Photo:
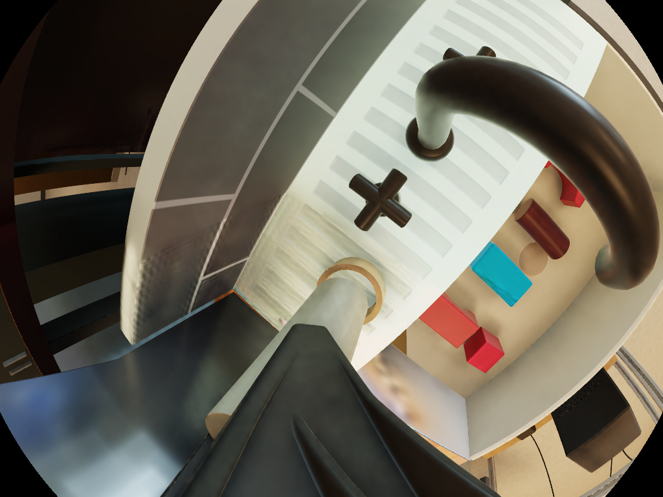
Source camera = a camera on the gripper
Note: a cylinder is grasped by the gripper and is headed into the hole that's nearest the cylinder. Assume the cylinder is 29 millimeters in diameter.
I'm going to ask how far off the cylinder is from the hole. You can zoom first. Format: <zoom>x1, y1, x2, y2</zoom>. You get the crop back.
<zoom>280, 230, 420, 370</zoom>
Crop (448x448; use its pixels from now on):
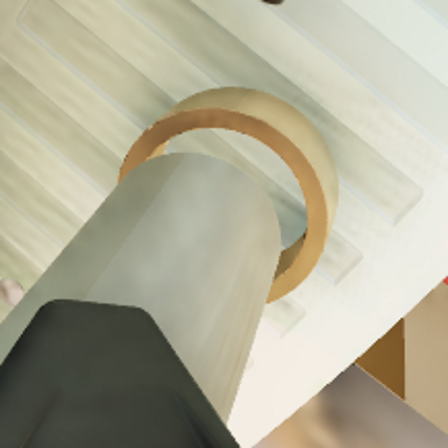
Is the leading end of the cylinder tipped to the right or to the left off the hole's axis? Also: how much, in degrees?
4° left
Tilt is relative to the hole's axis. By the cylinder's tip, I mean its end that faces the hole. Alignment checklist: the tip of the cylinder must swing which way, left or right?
right
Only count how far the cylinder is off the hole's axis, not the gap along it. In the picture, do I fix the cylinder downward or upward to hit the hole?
Fix it downward in the picture.
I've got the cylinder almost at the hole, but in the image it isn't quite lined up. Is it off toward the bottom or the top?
top
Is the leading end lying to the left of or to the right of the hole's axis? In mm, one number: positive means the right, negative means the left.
0.3
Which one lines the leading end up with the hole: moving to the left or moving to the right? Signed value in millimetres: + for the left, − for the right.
0.3
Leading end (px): [192, 235]
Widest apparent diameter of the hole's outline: 178 px
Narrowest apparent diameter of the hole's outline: 156 px
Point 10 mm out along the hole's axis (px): [202, 236]
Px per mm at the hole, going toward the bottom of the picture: 5.0
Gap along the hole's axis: 17.4 mm
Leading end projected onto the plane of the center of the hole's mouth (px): [220, 195]
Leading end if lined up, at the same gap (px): [189, 255]
